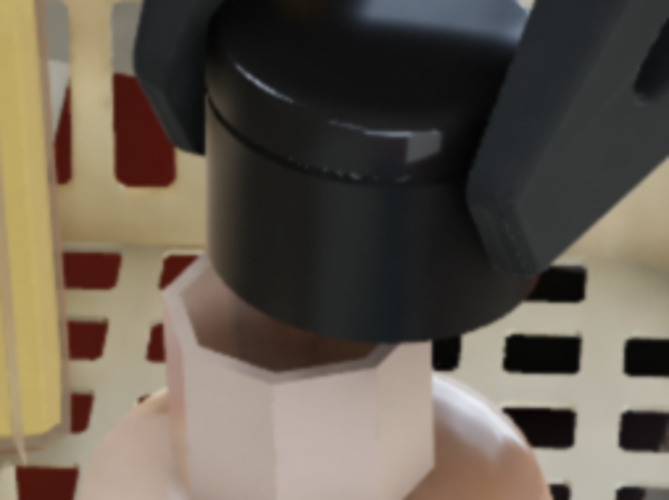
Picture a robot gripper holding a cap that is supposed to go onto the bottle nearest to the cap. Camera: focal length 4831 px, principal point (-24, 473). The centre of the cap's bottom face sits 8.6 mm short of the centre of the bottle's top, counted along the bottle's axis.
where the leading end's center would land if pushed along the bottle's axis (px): (375, 334)

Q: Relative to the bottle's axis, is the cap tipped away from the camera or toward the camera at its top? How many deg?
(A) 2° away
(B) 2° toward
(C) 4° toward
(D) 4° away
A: A

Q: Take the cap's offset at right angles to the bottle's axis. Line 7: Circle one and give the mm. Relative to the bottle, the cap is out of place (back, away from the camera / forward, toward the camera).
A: Forward, toward the camera, 4.6 mm

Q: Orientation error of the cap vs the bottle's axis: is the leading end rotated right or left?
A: left

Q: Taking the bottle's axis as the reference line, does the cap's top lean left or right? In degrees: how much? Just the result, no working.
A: right, 6°
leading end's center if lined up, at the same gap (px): (292, 214)
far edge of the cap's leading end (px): (368, 153)
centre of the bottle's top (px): (295, 302)

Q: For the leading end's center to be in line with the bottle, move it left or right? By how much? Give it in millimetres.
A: left, 6.3 mm

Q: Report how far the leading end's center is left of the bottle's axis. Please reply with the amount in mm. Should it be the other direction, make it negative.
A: -6.3
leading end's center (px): (373, 246)
